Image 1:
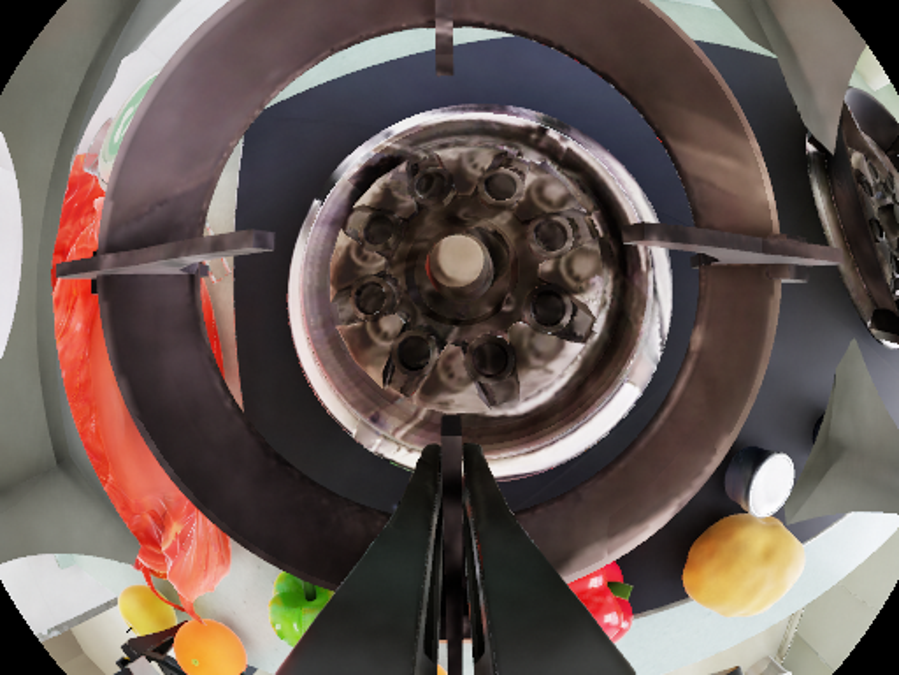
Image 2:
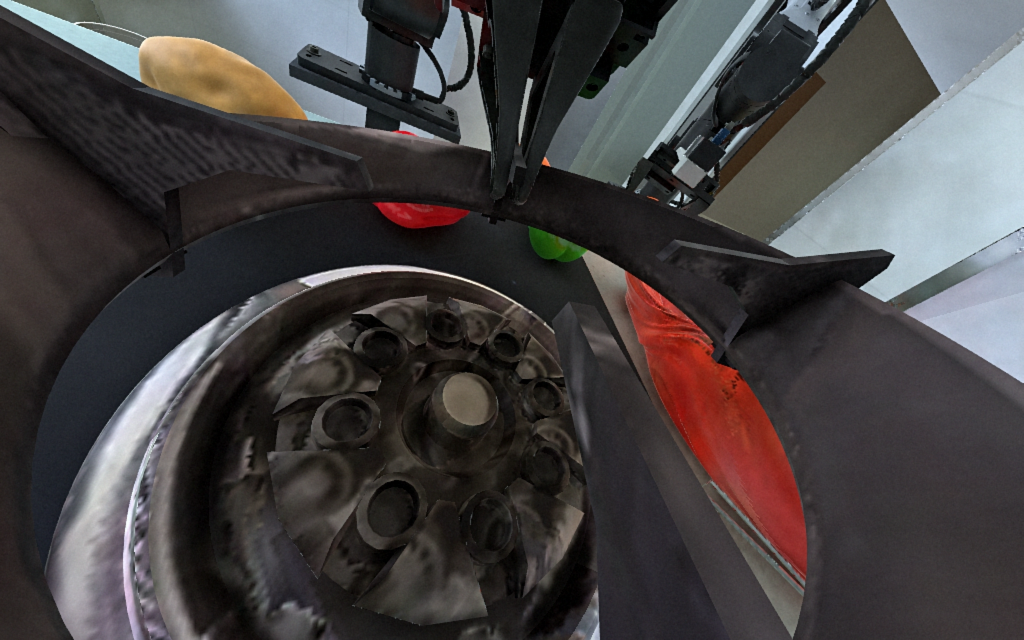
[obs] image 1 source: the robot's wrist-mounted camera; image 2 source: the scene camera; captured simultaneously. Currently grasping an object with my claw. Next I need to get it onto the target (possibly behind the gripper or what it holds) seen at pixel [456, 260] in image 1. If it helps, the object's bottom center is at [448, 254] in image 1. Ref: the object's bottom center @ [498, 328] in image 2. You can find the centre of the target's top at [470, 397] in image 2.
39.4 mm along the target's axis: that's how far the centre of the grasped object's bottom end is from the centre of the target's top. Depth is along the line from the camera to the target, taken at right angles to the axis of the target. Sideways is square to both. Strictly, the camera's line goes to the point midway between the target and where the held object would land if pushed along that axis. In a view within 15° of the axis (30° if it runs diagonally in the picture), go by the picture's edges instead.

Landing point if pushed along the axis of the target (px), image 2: [466, 378]
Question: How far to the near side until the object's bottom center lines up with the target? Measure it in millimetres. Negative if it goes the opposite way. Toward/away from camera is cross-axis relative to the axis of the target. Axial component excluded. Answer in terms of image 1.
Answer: -9
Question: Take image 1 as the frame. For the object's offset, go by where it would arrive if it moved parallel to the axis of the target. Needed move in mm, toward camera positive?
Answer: -9 mm
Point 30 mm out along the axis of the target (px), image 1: [445, 239]
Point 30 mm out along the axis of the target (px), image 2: [496, 362]
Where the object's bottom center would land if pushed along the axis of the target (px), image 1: [462, 278]
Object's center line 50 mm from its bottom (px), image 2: [540, 201]
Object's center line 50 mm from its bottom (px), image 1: [447, 221]
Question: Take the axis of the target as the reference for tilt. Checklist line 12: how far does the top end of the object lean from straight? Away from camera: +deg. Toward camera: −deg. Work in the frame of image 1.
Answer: -12°
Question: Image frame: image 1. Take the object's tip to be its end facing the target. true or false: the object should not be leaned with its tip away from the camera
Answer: true
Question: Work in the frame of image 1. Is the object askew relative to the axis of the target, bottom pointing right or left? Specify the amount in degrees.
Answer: Left, 4°
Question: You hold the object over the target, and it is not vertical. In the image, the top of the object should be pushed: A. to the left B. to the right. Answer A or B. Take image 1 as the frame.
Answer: A
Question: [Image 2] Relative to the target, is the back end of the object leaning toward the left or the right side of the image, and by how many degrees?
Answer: Toward the left side, 12 degrees
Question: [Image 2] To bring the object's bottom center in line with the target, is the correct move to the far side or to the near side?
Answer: Near side
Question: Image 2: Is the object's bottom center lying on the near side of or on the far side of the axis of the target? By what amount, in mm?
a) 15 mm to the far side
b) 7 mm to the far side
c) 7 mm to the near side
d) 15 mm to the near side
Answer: b
